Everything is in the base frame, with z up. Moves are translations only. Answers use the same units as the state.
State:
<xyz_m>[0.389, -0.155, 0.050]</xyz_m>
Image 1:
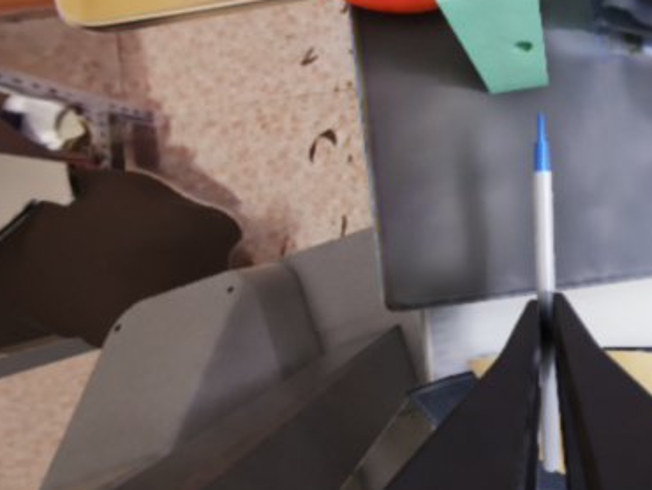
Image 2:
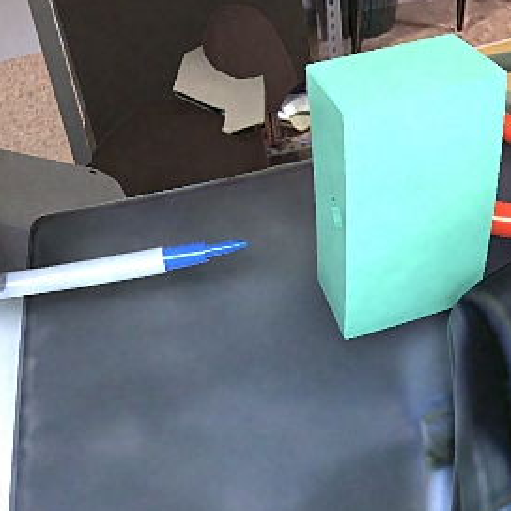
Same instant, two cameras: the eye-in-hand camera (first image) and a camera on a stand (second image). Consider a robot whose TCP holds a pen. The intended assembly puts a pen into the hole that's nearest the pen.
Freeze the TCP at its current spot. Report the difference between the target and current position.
[0.000, 0.000, 0.000]
